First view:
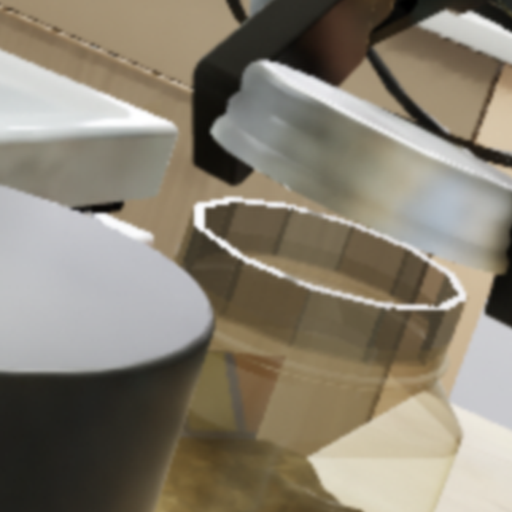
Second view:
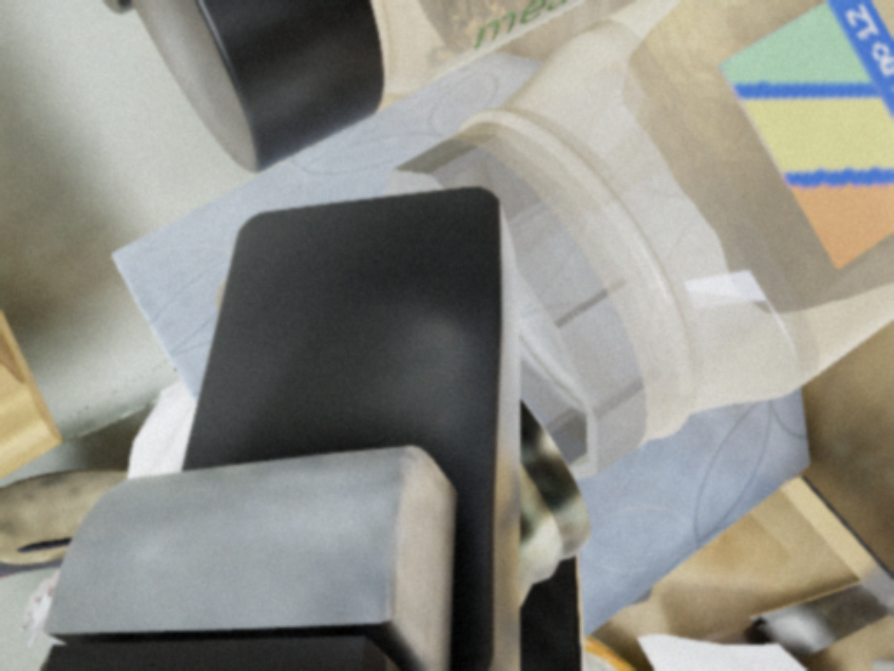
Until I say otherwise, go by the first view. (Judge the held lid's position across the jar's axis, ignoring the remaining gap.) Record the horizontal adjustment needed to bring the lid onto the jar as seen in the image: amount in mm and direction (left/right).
1.7 mm left
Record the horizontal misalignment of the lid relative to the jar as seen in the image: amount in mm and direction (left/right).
1.7 mm right
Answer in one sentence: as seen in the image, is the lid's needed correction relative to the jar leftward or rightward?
Its needed correction is leftward.
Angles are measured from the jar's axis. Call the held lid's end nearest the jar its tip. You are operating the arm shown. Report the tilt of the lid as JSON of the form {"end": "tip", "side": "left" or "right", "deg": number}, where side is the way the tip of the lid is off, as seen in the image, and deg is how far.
{"end": "tip", "side": "left", "deg": 7}
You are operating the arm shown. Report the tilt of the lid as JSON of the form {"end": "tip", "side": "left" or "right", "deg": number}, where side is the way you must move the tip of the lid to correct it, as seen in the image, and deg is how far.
{"end": "tip", "side": "right", "deg": 7}
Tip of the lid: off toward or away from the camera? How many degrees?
Toward, 6°
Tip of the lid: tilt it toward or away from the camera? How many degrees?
Away, 6°
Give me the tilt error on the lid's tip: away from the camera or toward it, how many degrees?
Toward the camera, 6°
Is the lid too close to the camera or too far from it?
Too far
